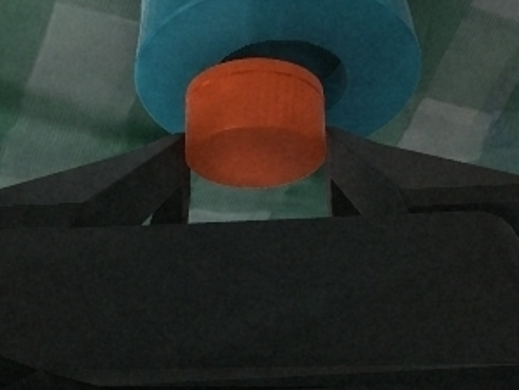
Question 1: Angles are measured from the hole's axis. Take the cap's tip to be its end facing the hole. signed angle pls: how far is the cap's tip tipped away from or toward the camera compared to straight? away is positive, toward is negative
-5°
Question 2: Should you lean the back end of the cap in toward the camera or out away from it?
toward
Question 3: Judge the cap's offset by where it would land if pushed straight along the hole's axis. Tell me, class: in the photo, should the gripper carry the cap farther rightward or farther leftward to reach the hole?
It should carry it farther rightward.
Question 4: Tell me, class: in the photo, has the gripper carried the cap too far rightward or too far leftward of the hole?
It has carried it too far leftward.
